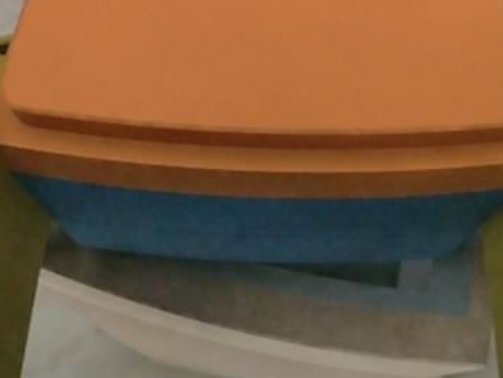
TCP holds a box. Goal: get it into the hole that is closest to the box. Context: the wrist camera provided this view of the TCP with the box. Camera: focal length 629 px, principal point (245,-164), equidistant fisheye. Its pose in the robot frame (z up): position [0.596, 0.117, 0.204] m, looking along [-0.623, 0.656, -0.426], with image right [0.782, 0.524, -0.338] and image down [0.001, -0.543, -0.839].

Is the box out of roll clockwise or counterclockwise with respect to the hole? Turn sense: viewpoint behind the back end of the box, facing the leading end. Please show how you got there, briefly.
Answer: Across its leading end, its midline runs from (91,166) to (438,177)
Matched to the hole, that would run from (100,135) to (437,209)
So it's rolled about 12° counterclockwise
=> counterclockwise

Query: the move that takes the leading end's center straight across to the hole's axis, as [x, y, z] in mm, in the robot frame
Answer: [-1.3, 2.8, 0.6]

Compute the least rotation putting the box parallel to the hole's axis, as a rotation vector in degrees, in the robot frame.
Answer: [0, 1, 0]

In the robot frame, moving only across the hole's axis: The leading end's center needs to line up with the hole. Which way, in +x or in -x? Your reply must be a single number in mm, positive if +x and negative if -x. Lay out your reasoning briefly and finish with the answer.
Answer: Move right ≈ -0.1 mm, along [0.82, 0.44, -0.36]
Move away from the camera ≈ 3.1 mm, along [-0.40, 0.90, 0.18]
x: -0.1 × 0.82 + 3.1 × -0.4 = -1.3 mm
=> -1.3

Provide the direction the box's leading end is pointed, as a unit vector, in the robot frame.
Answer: [-0.39, 0.00, -0.92]

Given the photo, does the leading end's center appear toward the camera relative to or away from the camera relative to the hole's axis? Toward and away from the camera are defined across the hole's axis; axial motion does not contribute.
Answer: toward

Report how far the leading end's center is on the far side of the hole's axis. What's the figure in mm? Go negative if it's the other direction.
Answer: -3.1

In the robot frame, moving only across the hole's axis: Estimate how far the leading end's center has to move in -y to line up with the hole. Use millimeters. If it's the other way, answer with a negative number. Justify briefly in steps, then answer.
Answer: Move right ≈ -0.1 mm, along [0.82, 0.44, -0.36]
Move away from the camera ≈ 3.1 mm, along [-0.40, 0.90, 0.18]
y: -0.1 × 0.44 + 3.1 × 0.9 = 2.7 mm
=> -2.7

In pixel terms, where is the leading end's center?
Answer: (264,179)

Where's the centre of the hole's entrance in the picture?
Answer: (264,172)

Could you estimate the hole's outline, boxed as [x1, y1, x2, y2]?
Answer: [63, 54, 449, 292]

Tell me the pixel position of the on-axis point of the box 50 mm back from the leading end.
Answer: (271,37)

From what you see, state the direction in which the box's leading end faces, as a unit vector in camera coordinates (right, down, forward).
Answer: [0.01, 0.77, 0.63]

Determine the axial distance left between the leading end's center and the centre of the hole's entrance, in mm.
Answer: 4.4 mm

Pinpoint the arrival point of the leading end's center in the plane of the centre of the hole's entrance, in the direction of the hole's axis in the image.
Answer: (264,187)
